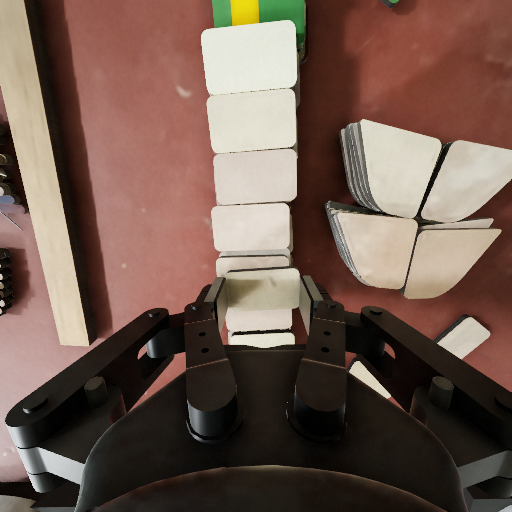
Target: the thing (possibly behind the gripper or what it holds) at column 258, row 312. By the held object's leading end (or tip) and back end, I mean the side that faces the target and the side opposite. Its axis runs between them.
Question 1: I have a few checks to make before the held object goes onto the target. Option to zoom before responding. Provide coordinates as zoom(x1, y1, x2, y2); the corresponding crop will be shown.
zoom(190, 200, 370, 380)
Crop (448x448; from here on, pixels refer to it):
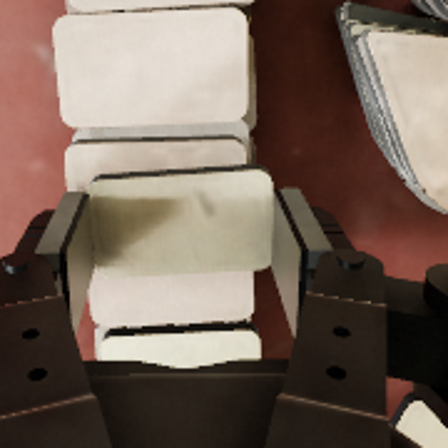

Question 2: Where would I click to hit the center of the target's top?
(170, 280)

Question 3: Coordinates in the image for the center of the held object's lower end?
(181, 218)

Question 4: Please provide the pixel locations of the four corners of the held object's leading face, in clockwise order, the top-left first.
(87, 174), (269, 162), (271, 260), (99, 270)

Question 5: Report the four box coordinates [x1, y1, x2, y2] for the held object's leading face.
[87, 162, 271, 270]

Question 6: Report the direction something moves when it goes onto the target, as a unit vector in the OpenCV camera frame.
[0.02, -0.29, 0.96]

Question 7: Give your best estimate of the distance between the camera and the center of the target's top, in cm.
17.3 cm

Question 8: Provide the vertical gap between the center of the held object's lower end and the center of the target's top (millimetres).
5 mm

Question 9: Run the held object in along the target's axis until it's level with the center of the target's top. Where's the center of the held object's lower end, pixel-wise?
(181, 210)

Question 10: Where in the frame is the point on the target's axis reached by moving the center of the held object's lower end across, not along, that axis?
(170, 290)

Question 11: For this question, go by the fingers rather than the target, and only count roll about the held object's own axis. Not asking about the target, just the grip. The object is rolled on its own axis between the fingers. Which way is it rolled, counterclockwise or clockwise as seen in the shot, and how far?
Counterclockwise, 3.1°

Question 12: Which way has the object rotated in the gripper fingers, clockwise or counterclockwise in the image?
Counterclockwise

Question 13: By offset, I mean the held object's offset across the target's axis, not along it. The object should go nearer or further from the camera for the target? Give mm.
Further, 22 mm.

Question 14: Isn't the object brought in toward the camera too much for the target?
Yes

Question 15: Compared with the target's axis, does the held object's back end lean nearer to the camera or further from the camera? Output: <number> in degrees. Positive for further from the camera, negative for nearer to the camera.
1.1

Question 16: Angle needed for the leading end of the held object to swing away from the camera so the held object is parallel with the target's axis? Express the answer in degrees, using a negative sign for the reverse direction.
1.1
